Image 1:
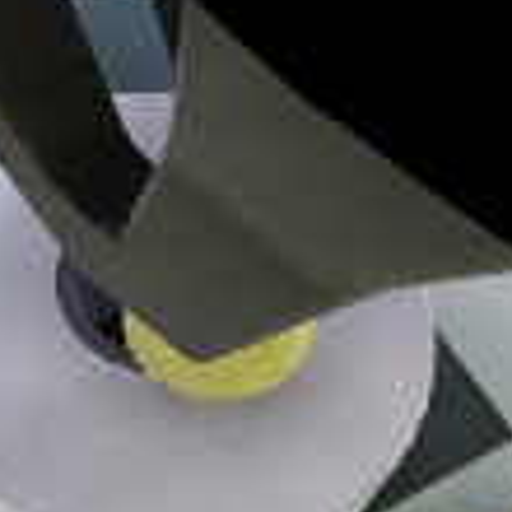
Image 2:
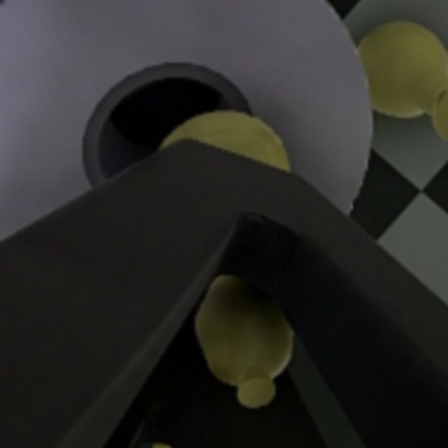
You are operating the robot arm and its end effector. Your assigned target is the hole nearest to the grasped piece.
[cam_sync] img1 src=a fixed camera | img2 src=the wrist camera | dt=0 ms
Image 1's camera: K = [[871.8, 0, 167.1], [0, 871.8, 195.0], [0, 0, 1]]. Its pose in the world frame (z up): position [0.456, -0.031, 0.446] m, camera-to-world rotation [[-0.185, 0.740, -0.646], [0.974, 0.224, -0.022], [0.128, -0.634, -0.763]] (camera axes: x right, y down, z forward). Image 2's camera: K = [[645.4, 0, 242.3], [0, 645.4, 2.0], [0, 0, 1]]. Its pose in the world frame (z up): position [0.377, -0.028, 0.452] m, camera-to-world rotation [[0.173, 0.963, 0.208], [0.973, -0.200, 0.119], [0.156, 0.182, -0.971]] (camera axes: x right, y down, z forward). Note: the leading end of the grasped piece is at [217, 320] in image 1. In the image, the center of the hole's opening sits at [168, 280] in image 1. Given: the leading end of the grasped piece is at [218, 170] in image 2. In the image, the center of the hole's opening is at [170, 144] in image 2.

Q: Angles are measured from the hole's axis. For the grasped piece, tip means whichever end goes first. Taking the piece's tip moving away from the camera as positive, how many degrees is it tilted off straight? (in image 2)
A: -5°

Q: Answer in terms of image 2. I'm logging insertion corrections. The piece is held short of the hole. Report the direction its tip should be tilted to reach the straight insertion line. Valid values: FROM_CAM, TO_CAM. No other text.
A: FROM_CAM

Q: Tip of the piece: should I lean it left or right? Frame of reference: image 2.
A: Left.

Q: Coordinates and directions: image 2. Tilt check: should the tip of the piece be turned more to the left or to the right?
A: left

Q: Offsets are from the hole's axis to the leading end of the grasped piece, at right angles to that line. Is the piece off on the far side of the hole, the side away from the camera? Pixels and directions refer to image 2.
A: Yes

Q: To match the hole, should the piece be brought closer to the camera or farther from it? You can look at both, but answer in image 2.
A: Closer

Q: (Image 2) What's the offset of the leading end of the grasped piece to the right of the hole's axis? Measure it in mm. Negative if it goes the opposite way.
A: 5.1

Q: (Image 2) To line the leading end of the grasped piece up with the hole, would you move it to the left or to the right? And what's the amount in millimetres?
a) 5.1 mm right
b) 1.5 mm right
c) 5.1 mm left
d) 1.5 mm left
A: c
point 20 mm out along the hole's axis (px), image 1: [202, 134]
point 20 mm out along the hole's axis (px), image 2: [180, 230]
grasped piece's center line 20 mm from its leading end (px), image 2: [230, 285]
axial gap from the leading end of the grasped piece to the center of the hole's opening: 1.5 mm
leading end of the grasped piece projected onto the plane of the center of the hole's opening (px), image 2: [217, 165]
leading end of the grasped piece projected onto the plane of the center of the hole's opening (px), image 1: [214, 329]

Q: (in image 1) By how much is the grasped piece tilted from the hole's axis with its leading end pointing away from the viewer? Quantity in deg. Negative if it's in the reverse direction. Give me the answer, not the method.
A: 5

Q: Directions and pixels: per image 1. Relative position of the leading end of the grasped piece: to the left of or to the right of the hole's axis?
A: right

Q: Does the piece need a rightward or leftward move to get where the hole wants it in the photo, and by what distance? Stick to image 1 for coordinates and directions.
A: Leftward, 5.3 mm
